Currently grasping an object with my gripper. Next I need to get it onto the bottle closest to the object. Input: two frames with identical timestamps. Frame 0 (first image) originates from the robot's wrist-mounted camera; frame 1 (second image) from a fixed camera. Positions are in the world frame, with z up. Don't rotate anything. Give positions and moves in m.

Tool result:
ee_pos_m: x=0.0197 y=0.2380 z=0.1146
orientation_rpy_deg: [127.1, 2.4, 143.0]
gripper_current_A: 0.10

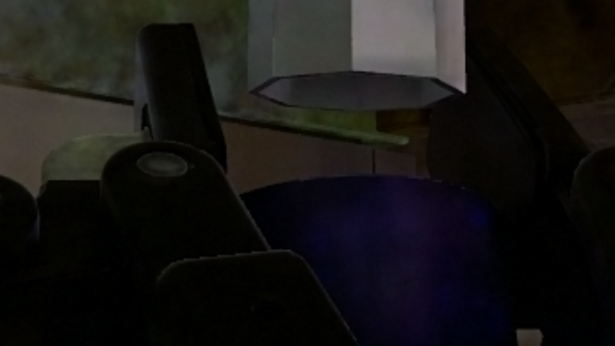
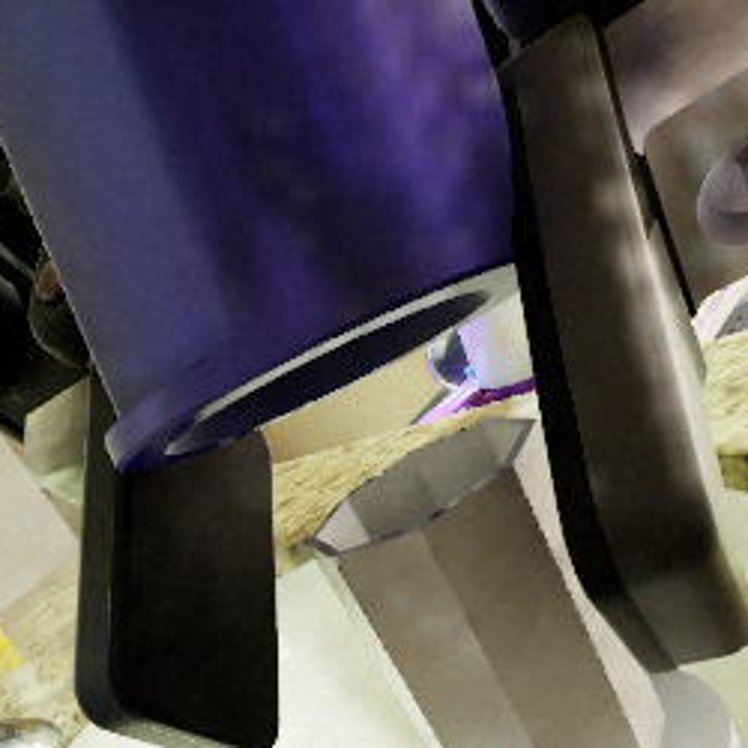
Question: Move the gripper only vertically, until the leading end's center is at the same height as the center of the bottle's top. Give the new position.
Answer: x=0.0197 y=0.2380 z=0.1004
